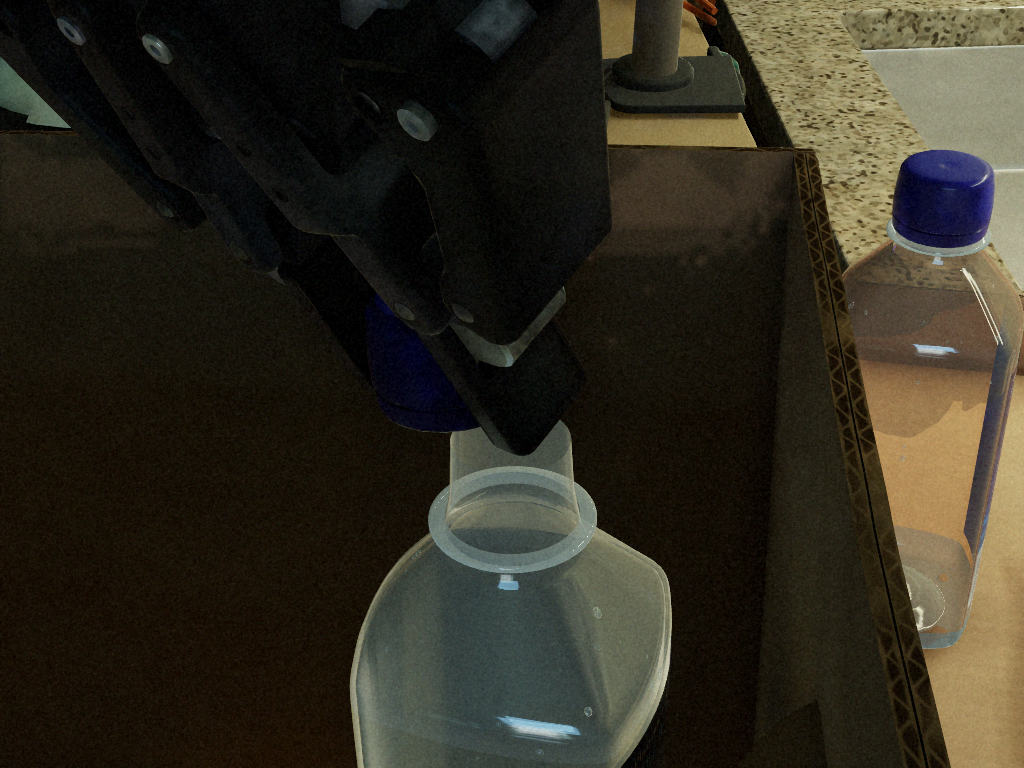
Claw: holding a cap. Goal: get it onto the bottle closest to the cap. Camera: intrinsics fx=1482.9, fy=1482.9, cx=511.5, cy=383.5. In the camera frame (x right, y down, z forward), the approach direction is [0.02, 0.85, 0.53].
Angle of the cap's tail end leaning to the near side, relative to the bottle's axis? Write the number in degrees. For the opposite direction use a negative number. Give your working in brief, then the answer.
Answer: If it were straight, the cap would be seen about 57° from end-on
It's seen about 62° from end-on
Its tail end leans 62 - 57 = 5° to the far side, so its leading end points to the near side
Answer: -5
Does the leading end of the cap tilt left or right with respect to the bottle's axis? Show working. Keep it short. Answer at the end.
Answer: Leading end at [456, 394]
10 mm back along its center line: [450, 348]
If it were straight, that would be at [454, 349]
The difference has a component of 4.3 px left
At about 5.3 px/mm, that's 4.3 / 5.3 = 0.8 mm
Its tail end leans asin(0.8 / 10) = 5° that way, so its leading end points right
Answer: Right
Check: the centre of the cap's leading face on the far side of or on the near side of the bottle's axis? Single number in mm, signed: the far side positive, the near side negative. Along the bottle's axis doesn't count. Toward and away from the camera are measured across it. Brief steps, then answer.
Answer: Leading end at [456, 394], bottle at [510, 439]
Gap along the axis ≈ 5.9 mm
Pushed straight on, it lands at [457, 420]
Its miss has a component of 20.6 px to the far side
Scale that way ≈ 2.91 px/mm
Offset = 20.6 / 2.91 = 7.1 mm
Answer: +7.1
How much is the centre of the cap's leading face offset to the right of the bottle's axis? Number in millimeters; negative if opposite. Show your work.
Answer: Leading end at [456, 394], bottle at [510, 439]
Gap along the axis ≈ 5.9 mm
Pushed straight on, it lands at [457, 420]
Its miss has a component of 52.1 px left
Scale that way ≈ 5.2 px/mm
Offset = 52.1 / 5.2 = 10.0 mm
Answer: -10.0
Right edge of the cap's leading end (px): [534, 386]
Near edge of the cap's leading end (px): [456, 433]
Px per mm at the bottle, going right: 5.3
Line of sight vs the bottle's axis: 56°
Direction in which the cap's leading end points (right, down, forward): [0.10, 0.88, 0.47]
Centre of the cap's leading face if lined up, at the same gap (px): [510, 412]
